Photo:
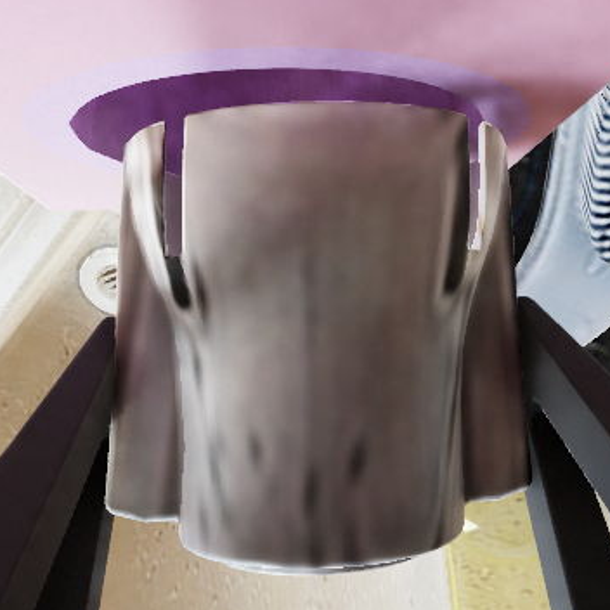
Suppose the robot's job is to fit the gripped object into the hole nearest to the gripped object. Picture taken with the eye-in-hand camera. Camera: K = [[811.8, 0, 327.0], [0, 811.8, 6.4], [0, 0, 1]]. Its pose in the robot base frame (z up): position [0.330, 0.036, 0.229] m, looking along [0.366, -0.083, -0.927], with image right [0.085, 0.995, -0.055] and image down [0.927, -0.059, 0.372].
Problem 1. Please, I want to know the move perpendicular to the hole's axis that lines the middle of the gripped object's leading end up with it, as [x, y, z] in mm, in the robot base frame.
[-2.6, -5.5, 2.5]
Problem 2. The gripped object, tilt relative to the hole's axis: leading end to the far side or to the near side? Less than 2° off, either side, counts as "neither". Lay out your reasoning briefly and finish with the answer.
If it were straight, the gripped object would be seen about 76° from end-on
It's seen about 77° from end-on
Its back end leans 77 - 76 = 1° to the far side, so its leading end points to the near side
=> neither
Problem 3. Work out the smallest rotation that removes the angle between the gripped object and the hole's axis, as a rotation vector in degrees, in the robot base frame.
[1, -1, -1]
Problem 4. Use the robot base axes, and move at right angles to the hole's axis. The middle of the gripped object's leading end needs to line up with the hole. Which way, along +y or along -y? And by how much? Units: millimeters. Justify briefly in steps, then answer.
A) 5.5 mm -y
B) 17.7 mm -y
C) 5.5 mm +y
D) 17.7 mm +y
Move right ≈ -5.9 mm, along [0.09, 0.99, -0.09]
Move to the far side ≈ -2.9 mm, along [0.71, -0.13, -0.69]
y: -5.9 × 0.99 + -2.9 × -0.13 = -5.5 mm
=> A
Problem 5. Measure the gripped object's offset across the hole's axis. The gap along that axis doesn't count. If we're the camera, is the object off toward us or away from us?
away from us
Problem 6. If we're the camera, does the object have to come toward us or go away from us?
toward us
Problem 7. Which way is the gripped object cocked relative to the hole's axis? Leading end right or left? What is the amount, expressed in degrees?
left, 1°
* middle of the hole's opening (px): [281, 138]
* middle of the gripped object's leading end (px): [316, 150]
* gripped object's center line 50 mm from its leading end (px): [329, 487]
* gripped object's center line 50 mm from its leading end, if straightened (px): [321, 488]
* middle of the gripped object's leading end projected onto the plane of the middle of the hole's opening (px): [316, 142]
